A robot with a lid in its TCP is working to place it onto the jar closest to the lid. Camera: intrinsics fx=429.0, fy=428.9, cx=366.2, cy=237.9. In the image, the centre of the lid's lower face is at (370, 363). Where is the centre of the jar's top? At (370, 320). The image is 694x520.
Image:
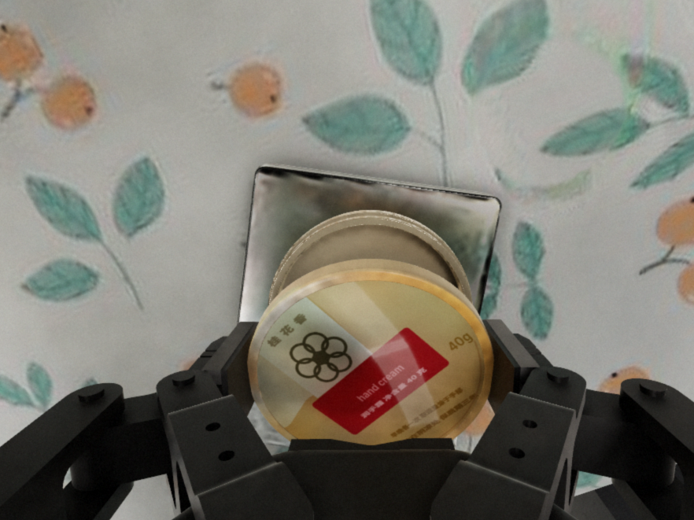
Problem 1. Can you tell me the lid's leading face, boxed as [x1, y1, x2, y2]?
[252, 258, 488, 447]
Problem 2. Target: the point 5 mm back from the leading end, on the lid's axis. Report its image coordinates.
(370, 374)
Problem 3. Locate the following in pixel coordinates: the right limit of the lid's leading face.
(488, 360)
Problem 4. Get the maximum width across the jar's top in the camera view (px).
207
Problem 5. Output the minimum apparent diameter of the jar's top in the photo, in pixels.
196
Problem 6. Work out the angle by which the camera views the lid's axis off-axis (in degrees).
40.2
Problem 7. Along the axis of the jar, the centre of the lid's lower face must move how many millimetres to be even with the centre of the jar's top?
14.4 mm
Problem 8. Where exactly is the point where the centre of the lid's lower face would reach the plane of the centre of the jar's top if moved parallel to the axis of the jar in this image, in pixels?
(370, 345)
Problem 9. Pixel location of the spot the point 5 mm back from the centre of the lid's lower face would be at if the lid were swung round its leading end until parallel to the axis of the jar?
(370, 370)
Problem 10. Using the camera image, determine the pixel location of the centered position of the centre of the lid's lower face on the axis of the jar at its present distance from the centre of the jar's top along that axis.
(371, 336)
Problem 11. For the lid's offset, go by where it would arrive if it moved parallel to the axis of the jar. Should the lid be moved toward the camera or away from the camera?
toward the camera
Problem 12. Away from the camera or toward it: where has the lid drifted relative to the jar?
Away from it
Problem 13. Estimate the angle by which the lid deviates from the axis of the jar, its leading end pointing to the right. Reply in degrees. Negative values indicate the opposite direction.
0.6
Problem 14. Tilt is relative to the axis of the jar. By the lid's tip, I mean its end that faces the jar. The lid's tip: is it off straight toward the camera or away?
Toward, by 14.6°.
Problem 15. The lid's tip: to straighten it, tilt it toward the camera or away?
Away, by 14.6°.
